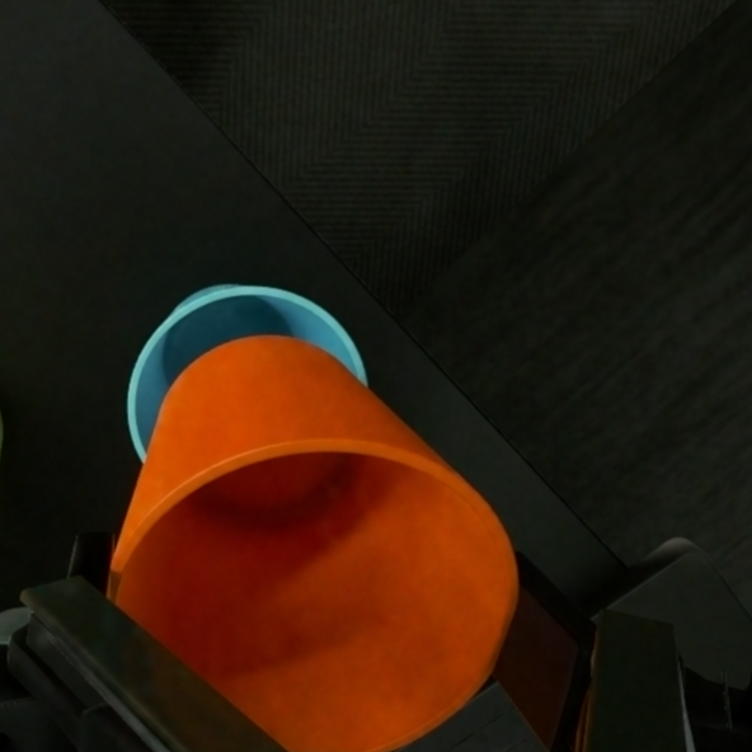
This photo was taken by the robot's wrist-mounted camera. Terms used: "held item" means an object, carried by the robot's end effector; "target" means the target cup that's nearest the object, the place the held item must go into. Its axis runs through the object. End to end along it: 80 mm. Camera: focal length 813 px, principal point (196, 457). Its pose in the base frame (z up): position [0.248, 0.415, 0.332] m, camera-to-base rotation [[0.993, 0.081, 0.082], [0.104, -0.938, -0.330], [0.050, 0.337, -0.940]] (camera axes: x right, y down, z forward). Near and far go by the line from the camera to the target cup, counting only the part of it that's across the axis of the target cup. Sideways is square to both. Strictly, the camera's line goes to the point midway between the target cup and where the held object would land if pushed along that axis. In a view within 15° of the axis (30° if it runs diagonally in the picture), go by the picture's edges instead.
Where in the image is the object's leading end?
(262, 434)
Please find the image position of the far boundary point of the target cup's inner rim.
(287, 505)
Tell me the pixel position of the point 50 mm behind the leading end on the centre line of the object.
(287, 535)
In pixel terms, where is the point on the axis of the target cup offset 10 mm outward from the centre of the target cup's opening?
(252, 417)
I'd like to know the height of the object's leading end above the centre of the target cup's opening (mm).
40.7 mm
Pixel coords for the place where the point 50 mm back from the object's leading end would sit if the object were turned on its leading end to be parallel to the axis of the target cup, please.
(291, 505)
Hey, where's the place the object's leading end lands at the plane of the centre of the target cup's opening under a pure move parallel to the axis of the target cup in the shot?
(246, 394)
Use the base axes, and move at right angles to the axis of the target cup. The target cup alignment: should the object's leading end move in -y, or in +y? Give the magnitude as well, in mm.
-y, 4.5 mm
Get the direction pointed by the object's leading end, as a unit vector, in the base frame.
[0.00, 0.15, -0.99]
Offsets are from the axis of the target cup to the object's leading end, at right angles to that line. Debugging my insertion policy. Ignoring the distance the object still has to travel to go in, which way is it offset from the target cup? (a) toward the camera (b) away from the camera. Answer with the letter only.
a
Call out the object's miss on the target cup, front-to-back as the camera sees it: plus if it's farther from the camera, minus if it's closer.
-4.7 mm
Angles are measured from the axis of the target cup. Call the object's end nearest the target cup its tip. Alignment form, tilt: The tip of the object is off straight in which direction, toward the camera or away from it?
The tip is off straight by 8° toward the camera.
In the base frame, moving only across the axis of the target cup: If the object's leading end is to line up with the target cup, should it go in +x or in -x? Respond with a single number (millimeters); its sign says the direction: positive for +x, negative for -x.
+1.5
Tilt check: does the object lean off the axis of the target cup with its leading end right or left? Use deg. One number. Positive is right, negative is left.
+4
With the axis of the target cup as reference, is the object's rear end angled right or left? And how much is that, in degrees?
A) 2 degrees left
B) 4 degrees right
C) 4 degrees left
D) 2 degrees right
C
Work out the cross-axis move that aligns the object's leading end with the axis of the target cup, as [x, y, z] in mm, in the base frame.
[1.5, -4.5, 0.0]
